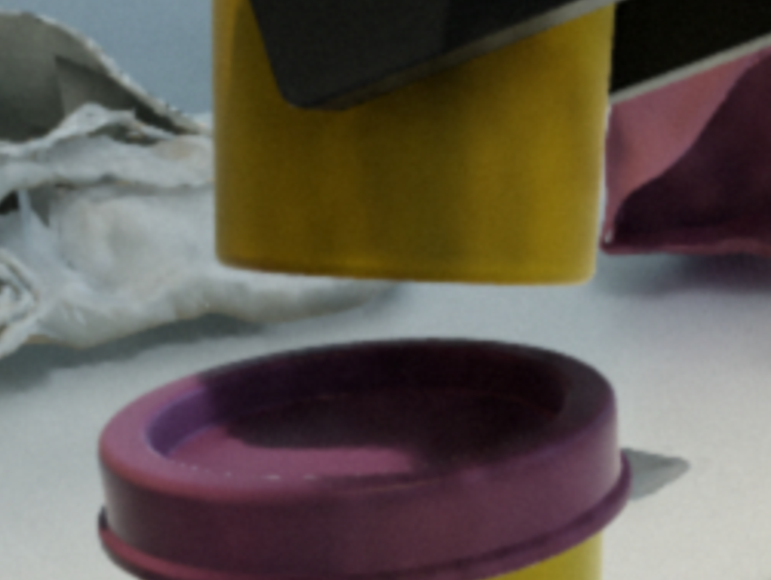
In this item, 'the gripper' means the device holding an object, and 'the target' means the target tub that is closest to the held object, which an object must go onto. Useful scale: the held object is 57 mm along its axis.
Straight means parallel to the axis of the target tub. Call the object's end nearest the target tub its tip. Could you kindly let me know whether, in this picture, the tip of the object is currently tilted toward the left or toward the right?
The tip is tilted toward the left.
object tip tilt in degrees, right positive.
-8
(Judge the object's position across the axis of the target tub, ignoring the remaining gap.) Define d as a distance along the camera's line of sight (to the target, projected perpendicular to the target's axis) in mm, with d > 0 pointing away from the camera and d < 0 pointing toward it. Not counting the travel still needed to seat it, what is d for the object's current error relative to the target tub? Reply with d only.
13
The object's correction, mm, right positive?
-6 mm
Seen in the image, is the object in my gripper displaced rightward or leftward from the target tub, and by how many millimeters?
Rightward, 6 mm
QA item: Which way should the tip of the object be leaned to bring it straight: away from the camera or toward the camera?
The tip should be leaned 12° away from the camera.
